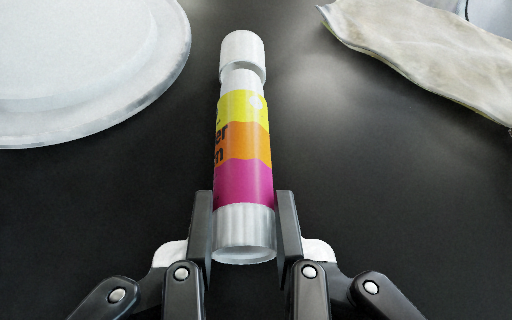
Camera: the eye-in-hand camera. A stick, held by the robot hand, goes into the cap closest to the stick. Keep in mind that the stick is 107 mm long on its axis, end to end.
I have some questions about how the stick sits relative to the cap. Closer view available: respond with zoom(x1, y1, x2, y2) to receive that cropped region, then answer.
zoom(130, 0, 350, 220)
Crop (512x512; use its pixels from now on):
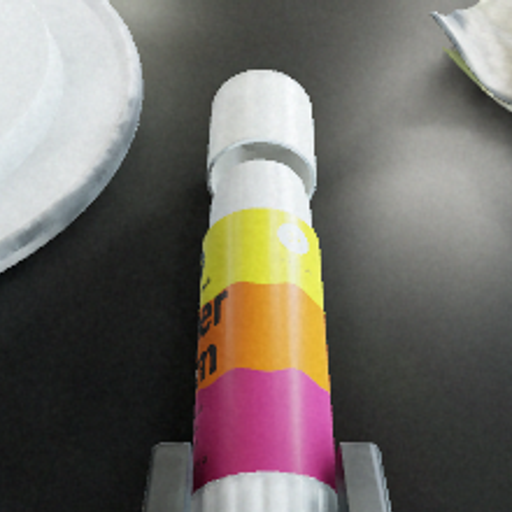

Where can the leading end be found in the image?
(260, 194)

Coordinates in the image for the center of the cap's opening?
(261, 182)

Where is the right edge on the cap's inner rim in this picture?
(312, 183)

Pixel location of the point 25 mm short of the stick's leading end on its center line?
(261, 263)

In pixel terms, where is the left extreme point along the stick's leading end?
(215, 193)

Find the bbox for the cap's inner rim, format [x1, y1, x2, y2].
[210, 141, 312, 218]

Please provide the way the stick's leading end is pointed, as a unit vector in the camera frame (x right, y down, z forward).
[-0.03, -0.84, 0.55]

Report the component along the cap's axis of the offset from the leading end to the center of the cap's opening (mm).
7.1

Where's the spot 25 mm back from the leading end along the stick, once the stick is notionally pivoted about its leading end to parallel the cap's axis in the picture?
(259, 265)

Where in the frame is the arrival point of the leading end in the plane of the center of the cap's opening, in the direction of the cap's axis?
(260, 175)

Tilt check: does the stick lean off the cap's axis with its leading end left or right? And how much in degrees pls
0.9 degrees left

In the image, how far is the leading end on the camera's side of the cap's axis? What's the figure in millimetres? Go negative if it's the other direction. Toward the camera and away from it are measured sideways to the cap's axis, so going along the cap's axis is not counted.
2.4

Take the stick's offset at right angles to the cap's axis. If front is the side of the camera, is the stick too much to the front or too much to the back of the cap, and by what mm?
Too much to the front, 2.4 mm.

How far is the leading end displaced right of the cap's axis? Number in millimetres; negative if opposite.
-0.3
